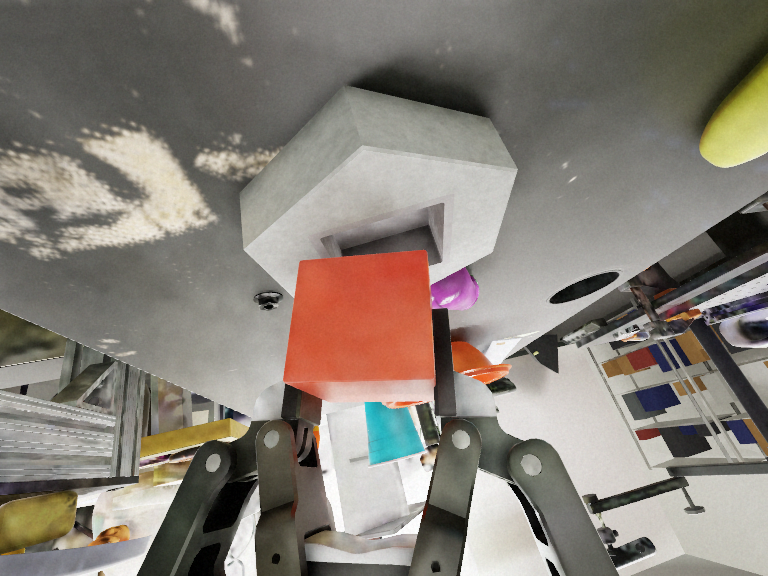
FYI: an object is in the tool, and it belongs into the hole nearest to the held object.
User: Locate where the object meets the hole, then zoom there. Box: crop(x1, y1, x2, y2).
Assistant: crop(210, 130, 570, 490)
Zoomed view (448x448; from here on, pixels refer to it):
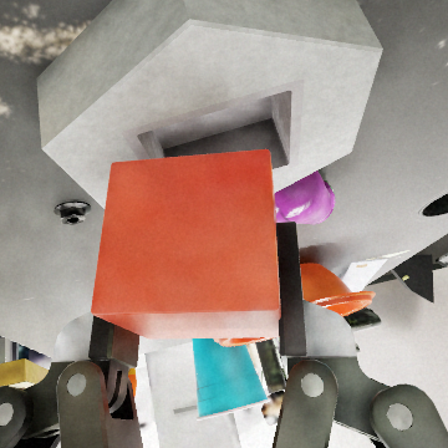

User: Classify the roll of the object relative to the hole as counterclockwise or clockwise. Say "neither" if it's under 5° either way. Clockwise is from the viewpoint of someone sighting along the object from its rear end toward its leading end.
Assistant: neither

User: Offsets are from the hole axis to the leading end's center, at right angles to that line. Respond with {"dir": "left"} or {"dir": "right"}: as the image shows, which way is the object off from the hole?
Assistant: {"dir": "left"}

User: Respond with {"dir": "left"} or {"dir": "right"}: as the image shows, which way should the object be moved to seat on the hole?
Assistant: {"dir": "right"}

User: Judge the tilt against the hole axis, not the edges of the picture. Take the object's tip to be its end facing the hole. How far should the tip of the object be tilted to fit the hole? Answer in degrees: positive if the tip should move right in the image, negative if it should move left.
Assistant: -14°

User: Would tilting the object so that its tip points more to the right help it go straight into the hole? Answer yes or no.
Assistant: no

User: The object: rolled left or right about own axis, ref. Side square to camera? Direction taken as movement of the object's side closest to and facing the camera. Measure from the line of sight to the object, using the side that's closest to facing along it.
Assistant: Left

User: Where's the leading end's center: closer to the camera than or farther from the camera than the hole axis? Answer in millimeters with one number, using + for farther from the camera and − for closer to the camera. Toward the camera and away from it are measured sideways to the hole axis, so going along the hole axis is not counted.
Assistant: -2.5

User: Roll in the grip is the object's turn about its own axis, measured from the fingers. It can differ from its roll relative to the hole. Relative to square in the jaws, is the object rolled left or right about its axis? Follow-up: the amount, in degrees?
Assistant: 0°

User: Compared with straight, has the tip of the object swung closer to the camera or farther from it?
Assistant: farther

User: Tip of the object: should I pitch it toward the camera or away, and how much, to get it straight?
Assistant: Toward, 2°

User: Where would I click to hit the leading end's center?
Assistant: [203, 190]

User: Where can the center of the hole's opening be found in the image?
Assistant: [223, 151]

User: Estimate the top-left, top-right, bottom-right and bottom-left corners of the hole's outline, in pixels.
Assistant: [136, 134], [291, 89], [289, 164], [173, 197]

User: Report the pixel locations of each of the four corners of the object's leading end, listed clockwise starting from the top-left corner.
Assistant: [109, 160], [269, 147], [276, 213], [156, 221]

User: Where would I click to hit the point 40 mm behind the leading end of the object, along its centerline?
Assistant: [200, 312]

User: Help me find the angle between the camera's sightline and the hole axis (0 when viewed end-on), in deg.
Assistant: 59°

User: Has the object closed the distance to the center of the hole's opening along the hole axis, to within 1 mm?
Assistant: No

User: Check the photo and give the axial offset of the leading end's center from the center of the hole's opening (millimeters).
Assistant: 13.8 mm

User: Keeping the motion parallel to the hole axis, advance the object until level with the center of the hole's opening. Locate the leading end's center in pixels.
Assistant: [194, 156]

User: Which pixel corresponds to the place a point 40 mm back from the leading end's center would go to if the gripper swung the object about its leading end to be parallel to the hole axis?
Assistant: [233, 309]

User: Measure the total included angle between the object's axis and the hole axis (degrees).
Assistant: 14°
